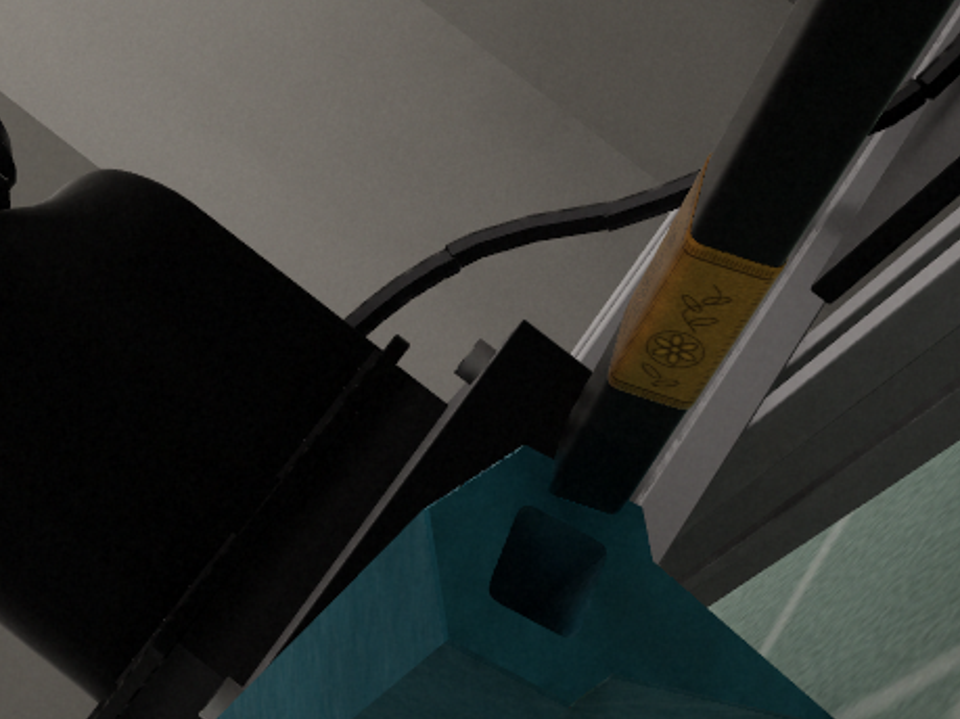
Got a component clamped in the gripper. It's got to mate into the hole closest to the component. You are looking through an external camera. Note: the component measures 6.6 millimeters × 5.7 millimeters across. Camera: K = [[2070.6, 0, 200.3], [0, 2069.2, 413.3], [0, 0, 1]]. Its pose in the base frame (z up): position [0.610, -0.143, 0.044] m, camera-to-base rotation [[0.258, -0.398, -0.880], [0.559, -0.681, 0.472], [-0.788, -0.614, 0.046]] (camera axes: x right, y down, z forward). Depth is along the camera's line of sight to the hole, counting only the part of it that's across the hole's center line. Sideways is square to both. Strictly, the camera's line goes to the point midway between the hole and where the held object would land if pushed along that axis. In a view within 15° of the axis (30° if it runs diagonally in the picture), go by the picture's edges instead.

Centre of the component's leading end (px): [590, 470]
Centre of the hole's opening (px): [548, 571]
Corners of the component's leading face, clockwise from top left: [564, 419], [638, 443], [618, 522], [542, 497]
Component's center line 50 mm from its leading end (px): [836, 60]
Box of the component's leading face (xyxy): [542, 419, 638, 522]
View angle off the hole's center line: 31.5°
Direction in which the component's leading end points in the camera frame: [-0.07, 0.42, 0.90]
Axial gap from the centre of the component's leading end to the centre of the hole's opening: 4.4 mm
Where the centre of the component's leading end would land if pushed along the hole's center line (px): [565, 492]
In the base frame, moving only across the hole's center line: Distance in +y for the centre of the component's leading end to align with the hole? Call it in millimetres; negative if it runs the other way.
-6.1
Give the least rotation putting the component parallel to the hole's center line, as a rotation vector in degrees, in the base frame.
[0, 9, 6]
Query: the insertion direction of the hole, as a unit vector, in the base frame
[-1.00, 0.00, 0.00]
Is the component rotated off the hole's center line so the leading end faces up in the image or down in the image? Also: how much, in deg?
Down, 7.9°
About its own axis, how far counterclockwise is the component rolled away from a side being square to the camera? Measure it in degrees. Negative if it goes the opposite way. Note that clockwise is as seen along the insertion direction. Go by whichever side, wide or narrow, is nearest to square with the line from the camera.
13.9
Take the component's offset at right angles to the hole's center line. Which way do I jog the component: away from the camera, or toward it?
toward
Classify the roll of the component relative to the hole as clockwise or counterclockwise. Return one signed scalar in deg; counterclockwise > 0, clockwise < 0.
5.6
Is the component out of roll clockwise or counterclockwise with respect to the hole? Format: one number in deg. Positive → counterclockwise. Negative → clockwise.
5.6
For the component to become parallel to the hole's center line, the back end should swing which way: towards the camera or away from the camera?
Away
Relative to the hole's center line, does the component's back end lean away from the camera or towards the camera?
Towards
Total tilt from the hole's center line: 11.1°
